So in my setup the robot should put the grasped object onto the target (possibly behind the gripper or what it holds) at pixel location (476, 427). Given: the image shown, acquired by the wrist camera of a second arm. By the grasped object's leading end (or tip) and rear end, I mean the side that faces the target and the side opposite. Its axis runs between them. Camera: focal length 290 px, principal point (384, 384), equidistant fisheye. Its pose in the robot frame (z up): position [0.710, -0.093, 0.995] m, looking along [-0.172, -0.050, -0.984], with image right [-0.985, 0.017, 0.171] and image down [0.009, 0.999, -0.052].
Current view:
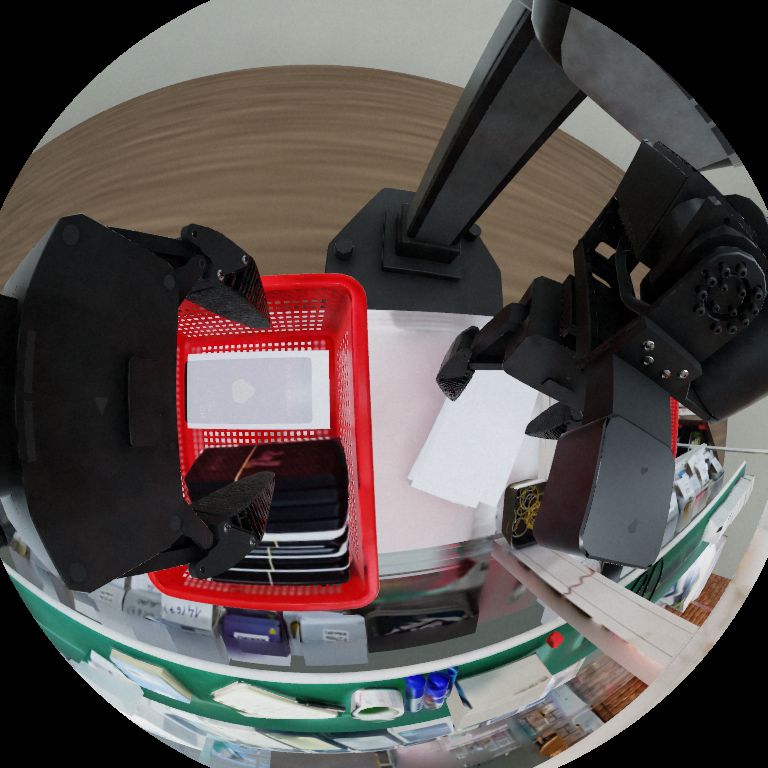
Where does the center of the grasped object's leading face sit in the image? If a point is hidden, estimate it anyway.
(491, 414)
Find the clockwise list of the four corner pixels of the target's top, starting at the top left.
(472, 340), (529, 374), (476, 508), (410, 486)
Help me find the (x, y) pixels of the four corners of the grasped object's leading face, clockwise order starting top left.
(480, 327), (546, 359), (495, 507), (419, 476)
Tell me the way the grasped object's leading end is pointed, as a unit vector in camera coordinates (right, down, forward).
[0.02, 0.21, 0.98]
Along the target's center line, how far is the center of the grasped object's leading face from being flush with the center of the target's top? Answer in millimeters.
26.8 mm
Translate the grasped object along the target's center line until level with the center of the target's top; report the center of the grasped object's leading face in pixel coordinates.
(479, 413)
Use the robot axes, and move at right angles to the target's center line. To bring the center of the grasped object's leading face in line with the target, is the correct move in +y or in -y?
+y
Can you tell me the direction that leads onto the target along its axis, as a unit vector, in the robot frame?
[0.00, 0.00, -1.00]
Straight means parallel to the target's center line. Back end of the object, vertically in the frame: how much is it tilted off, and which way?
8°, up
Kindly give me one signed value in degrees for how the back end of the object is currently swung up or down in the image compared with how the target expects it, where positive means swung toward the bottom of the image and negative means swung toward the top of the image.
-8°
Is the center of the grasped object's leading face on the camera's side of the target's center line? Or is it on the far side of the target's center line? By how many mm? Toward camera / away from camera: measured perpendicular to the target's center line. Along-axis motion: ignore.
far side, 0.5 mm
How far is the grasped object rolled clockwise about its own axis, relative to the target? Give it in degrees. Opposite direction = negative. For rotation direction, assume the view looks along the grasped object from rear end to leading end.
1
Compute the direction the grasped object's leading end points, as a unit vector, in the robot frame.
[-0.19, 0.17, -0.97]
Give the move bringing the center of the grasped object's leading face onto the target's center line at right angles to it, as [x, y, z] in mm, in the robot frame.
[3.2, 15.5, 0.0]
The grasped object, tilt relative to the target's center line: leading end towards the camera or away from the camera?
away
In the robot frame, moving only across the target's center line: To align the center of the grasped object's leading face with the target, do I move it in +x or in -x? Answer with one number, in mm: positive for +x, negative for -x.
3.2
